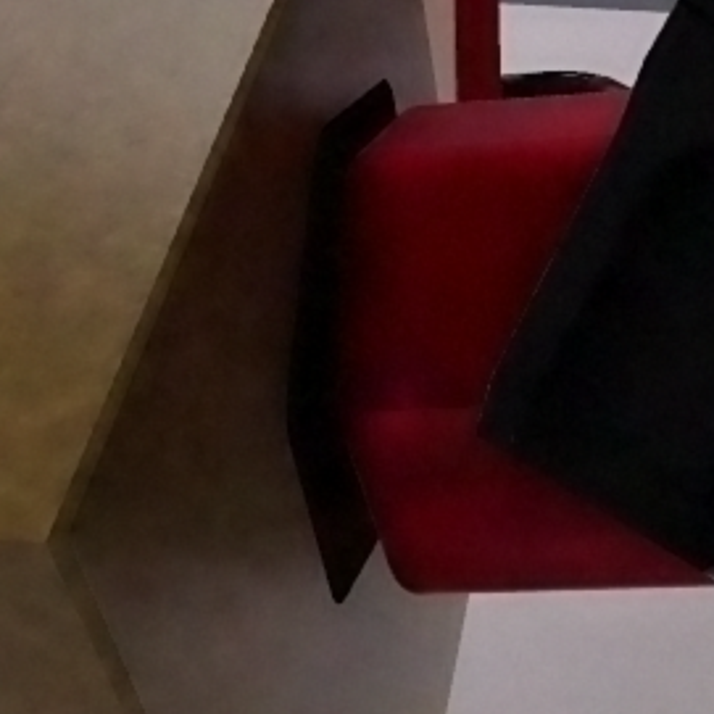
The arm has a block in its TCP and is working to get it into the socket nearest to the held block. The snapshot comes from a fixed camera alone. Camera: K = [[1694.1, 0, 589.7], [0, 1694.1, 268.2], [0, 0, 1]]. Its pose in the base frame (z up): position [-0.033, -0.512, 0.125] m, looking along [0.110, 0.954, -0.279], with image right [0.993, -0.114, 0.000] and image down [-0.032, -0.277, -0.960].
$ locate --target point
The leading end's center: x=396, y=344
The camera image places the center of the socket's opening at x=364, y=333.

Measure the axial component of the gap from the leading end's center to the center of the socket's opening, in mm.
2.9

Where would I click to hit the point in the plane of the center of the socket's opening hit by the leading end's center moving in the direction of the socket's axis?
x=363, y=343

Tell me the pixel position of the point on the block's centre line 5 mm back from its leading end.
x=452, y=341

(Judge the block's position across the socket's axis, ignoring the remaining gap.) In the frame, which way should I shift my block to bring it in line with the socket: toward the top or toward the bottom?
top

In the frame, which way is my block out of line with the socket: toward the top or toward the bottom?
bottom

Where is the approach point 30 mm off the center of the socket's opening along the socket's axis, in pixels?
x=708, y=347

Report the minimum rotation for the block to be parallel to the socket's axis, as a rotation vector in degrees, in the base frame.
[1, 5, -1]

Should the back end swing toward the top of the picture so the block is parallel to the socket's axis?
No

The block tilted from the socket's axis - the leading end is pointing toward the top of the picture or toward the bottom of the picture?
Down

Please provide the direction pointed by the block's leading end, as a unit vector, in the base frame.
[-0.97, 0.22, -0.09]

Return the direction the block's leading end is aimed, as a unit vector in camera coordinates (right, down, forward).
[-0.99, 0.05, 0.13]

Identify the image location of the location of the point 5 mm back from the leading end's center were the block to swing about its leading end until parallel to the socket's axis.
x=452, y=346

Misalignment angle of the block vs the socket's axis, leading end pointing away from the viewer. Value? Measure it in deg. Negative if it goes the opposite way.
1

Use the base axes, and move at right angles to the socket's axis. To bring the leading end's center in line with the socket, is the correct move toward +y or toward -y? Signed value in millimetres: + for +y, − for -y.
0.6

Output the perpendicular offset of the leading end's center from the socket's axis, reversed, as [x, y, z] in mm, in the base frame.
[0.1, 0.6, 0.7]

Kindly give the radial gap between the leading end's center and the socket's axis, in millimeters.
0.9
